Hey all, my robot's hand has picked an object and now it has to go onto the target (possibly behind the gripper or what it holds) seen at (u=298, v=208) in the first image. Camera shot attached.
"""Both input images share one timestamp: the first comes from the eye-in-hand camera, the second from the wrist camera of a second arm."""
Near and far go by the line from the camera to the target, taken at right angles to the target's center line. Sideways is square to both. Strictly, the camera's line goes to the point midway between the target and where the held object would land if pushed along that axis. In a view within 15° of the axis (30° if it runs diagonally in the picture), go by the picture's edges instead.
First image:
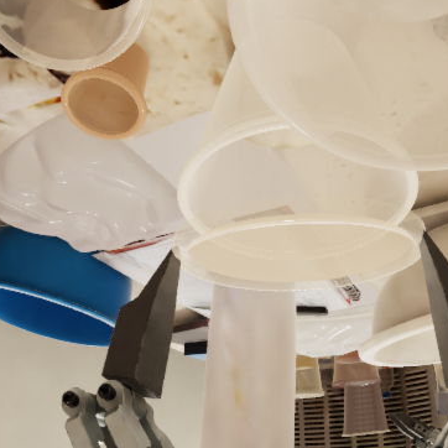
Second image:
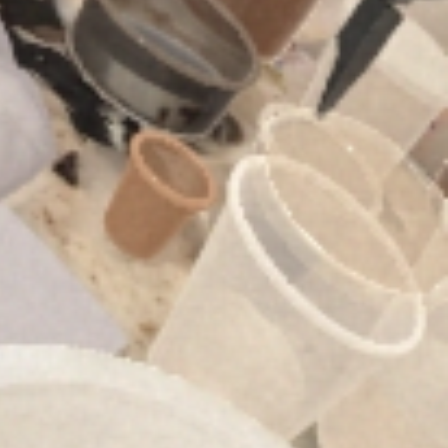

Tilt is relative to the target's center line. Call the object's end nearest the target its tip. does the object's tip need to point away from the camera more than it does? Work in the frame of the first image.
yes
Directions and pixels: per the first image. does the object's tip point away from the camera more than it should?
no
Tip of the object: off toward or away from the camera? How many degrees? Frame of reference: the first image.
Toward, 9.4°
